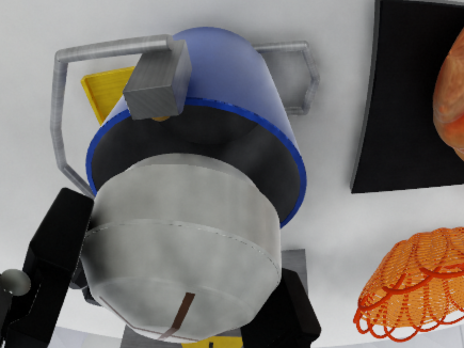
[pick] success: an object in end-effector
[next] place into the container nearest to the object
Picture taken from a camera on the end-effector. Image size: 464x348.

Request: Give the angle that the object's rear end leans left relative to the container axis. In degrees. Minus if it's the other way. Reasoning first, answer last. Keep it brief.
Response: Leading end at (188, 202)
30 mm back along its center line: (169, 316)
If it were straight, that would be at (169, 315)
The difference has a component of 0.3 px right
At about 4.87 px/mm, that's 0.3 / 4.87 = 0.1 mm
Its rear end leans asin(0.1 / 30) = 0° that way
So: 0
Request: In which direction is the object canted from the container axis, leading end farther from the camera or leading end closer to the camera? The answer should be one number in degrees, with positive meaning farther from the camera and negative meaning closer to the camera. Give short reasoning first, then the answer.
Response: If it were straight, the object would be seen about 52° from end-on
It's seen about 54° from end-on
Its rear end leans 54 - 52 = 2° farther from the camera, so its leading end points closer to the camera
So: -2
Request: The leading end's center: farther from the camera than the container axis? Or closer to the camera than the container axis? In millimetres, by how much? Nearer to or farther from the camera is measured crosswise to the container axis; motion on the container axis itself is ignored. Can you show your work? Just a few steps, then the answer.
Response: Leading end at (188, 202), container at (193, 193)
Gap along the axis ≈ 9.6 mm
Pushed straight in, it lands at (193, 175)
Its miss has a component of 17.9 px closer to the camera
Scale that way ≈ 2.31 px/mm
Offset = 17.9 / 2.31 = 7.7 mm
So: closer, 7.7 mm
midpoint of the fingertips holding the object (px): (177, 274)
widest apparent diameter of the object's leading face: 146 px
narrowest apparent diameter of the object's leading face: 89 px
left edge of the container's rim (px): (91, 177)
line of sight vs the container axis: 51°
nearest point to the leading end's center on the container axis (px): (189, 220)
